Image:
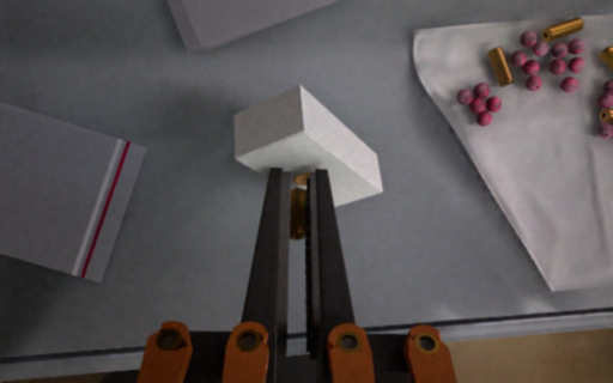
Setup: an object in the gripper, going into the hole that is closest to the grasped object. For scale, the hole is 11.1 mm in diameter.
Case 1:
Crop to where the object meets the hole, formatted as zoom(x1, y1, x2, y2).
zoom(250, 150, 370, 270)
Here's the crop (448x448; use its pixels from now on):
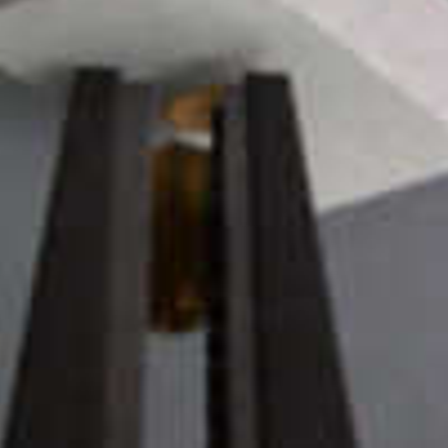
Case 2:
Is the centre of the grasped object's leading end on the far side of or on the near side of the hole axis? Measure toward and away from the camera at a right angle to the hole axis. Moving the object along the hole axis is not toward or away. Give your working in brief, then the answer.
Leading end at (181, 154), hole at (222, 109)
Gap along the axis ≈ 3.5 mm
Pushed straight in, it lands at (179, 124)
Its miss has a component of 11.4 px to the far side
Scale that way ≈ 4.07 px/mm
Offset = 11.4 / 4.07 = 2.8 mm
=> far side
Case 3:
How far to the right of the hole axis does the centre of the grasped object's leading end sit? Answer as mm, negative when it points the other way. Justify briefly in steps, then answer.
Leading end at (181, 154), hole at (222, 109)
Gap along the axis ≈ 3.5 mm
Pushed straight in, it lands at (179, 124)
Its miss has a component of 44.5 px left
Scale that way ≈ 9.49 px/mm
Offset = 44.5 / 9.49 = 4.7 mm
=> -4.7
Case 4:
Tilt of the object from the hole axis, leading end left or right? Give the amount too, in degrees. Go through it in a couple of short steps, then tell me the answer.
Leading end at (181, 154)
10 mm back along its center line: (175, 240)
If it were straight, that would be at (188, 241)
The difference has a component of 12.9 px left
At about 9.73 px/mm, that's 12.9 / 9.73 = 1.3 mm
Its tail end leans asin(1.3 / 10) = 7° that way, so its leading end points right
=> 7 degrees right
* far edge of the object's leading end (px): (183, 169)
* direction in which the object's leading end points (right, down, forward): [0.05, -0.89, 0.44]
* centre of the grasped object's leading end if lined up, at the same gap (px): (225, 139)
